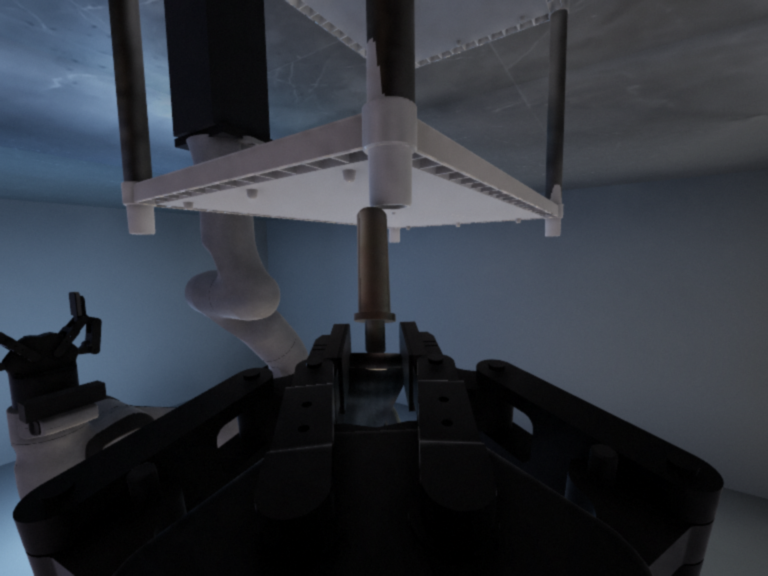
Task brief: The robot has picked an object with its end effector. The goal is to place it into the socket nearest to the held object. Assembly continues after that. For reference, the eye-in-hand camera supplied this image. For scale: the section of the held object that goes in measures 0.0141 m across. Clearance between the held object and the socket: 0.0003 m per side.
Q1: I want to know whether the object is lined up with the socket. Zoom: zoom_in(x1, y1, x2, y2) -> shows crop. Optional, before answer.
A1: zoom_in(280, 180, 410, 310)
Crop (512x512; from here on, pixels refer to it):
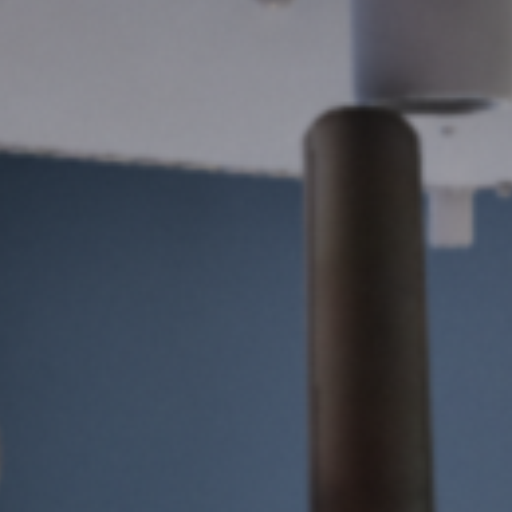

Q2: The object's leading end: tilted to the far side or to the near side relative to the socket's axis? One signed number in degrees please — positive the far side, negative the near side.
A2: 13

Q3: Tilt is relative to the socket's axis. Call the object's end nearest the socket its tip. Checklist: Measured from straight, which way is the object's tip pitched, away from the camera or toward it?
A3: The tip is pitched 13° away from the camera.

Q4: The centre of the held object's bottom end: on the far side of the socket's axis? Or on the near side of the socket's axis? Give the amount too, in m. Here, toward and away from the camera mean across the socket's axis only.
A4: Unclear from this view: probably between 0.014 m to the near side and 0.001 m to the far side. A closer look or another angle would help.

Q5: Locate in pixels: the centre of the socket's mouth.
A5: [436, 106]

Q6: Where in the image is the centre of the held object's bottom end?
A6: [360, 119]

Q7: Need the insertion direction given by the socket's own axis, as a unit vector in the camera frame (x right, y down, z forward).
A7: [-0.02, -1.00, -0.10]

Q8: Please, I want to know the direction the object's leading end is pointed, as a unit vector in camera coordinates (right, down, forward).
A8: [0.00, -0.99, 0.13]

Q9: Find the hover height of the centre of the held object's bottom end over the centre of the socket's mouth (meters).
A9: 0.002

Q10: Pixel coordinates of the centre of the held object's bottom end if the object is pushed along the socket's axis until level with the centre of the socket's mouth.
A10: [360, 101]

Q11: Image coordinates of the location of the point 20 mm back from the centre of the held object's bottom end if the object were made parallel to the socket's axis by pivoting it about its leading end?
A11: [364, 290]
